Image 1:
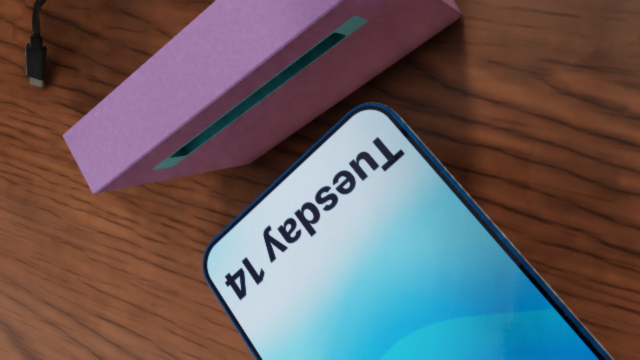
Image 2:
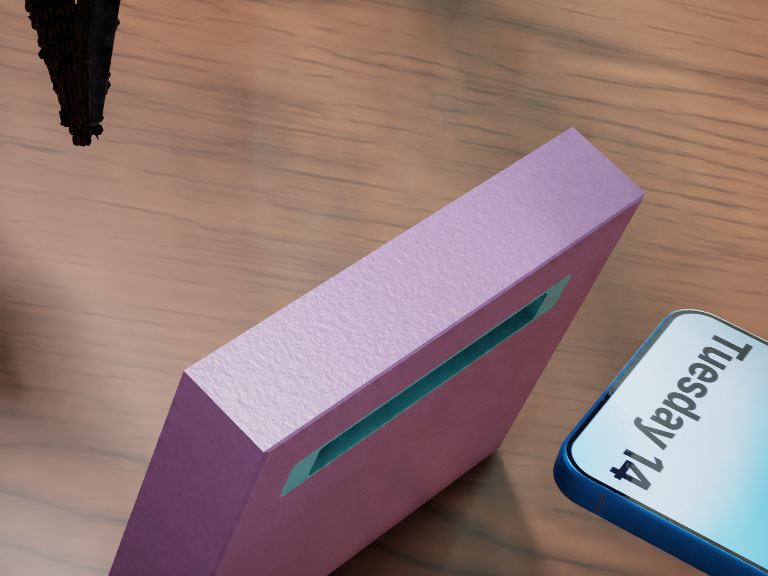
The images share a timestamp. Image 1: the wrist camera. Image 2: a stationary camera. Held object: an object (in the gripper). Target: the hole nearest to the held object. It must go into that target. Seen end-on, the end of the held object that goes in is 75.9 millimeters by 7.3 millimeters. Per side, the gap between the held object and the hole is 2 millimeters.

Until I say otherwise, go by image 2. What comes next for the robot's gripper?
Swing the object's back end 16 degrees toward the bottom of the picture, pivoting on its leading end. Turn it 9 degrees anticlockwise, as seen from its back end. Move the object 27.3 mm toward the bottom of the picture and 16.3 mm further from the camera. Then push it straight in.
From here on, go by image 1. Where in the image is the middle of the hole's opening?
(252, 100)
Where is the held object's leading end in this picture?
(282, 178)
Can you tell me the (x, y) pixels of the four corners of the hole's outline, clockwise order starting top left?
(168, 158), (334, 32), (347, 35), (186, 155)
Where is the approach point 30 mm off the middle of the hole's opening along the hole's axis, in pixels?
(294, 172)
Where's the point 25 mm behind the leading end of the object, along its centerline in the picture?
(331, 243)
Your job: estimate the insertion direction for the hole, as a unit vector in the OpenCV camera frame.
[-0.49, -0.86, 0.10]
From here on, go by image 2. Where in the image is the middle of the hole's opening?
(433, 380)
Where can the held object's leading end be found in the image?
(612, 385)
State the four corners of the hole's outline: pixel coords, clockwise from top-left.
(320, 448), (549, 290), (533, 318), (307, 477)
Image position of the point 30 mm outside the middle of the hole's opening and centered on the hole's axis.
(524, 469)
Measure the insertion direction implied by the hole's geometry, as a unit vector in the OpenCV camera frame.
[-0.69, -0.67, 0.28]
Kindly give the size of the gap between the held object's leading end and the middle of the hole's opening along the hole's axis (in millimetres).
34.0
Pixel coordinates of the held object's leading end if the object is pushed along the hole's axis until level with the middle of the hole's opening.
(503, 281)
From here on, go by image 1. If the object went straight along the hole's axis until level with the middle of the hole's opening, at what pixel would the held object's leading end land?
(228, 81)
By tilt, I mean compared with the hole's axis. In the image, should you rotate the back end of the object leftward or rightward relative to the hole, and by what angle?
Leftward, 7°
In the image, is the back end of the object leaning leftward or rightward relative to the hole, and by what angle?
Rightward, 7°
